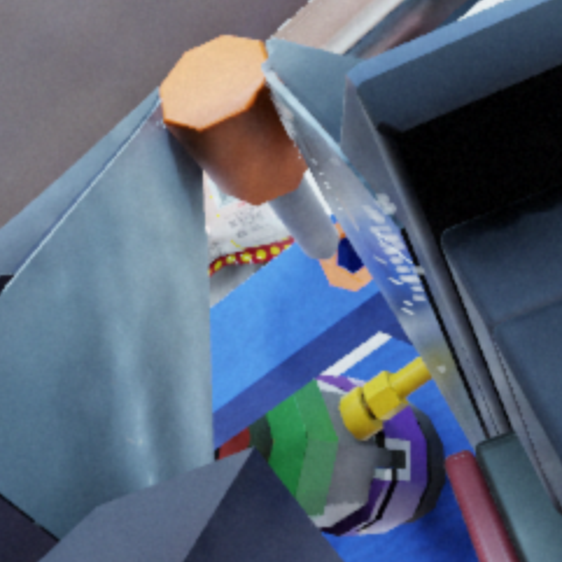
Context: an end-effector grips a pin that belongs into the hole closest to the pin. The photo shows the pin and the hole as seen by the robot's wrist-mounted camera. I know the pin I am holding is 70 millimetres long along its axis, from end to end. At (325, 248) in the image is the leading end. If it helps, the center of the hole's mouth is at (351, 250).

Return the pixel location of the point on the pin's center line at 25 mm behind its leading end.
(295, 203)

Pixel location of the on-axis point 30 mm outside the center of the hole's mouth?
(296, 217)

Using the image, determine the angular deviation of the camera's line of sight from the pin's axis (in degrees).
27

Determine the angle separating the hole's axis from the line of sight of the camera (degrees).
33

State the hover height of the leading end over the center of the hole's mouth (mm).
25.3

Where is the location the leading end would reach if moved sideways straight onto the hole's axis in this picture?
(306, 223)

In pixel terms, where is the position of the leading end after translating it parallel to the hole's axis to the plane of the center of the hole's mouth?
(371, 274)

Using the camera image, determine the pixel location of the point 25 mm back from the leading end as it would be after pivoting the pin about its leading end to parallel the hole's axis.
(268, 215)

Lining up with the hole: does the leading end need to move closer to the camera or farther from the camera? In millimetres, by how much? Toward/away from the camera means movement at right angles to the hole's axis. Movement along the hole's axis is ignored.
9.2 mm farther

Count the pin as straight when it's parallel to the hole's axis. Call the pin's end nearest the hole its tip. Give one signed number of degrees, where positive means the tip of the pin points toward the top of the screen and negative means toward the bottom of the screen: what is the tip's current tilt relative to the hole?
-12

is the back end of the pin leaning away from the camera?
no

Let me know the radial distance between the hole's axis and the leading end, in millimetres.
9.7
